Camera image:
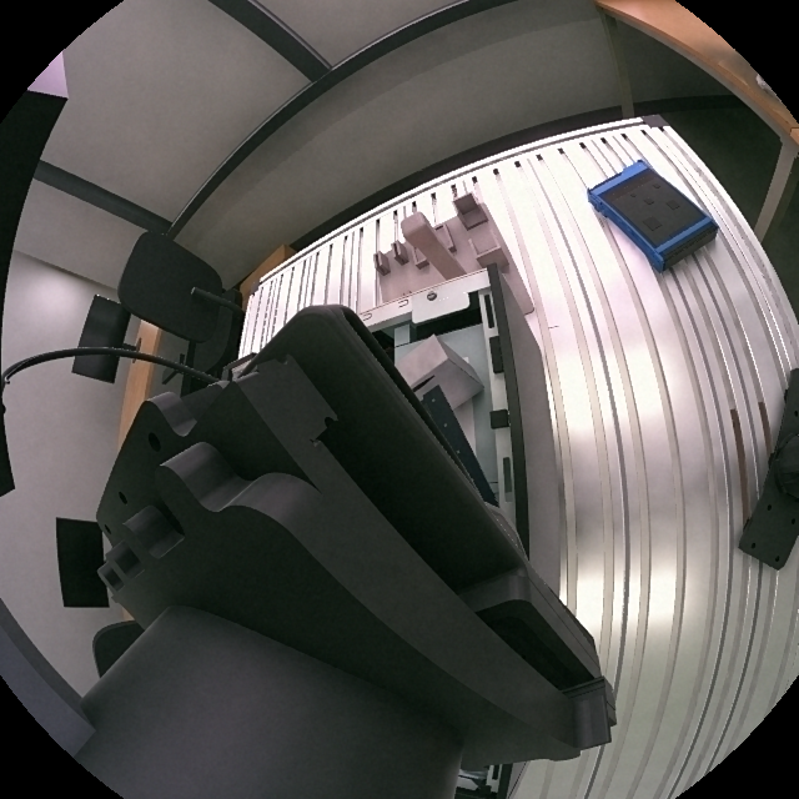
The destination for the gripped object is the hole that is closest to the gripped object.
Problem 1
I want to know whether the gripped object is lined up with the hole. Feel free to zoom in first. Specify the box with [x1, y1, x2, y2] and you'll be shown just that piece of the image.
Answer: [330, 330, 460, 460]
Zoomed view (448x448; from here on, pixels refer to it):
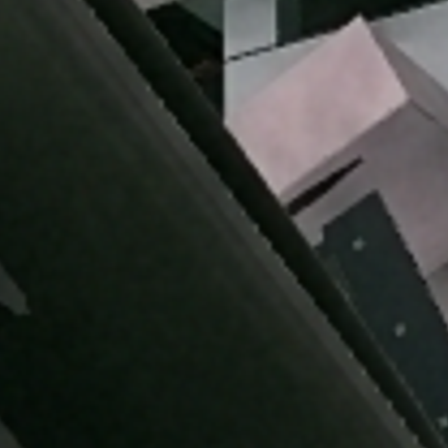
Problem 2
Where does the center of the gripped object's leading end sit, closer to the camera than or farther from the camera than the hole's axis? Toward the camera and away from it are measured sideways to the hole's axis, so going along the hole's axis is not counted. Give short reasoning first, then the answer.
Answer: Leading end at [296, 246], hole at [285, 213]
Gap along the axis ≈ 10.9 mm
Pushed straight in, it lands at [269, 188]
Its miss has a component of 29.6 px closer to the camera
Scale that way ≈ 3.11 px/mm
Offset = 29.6 / 3.11 = 9.5 mm
Answer: closer
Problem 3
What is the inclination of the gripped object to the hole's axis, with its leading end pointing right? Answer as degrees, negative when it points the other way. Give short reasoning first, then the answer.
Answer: Leading end at [296, 246]
10 mm back along its center line: [322, 302]
If it were straight, that would be at [323, 302]
The difference has a component of 0.7 px left
At about 6.91 px/mm, that's 0.7 / 6.91 = 0.1 mm
Its rear end leans asin(0.1 / 10) = 1° that way, so its leading end points right
Answer: 1
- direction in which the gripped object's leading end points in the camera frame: [-0.35, -0.81, 0.47]
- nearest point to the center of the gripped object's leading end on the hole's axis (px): [312, 269]
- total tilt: 1°
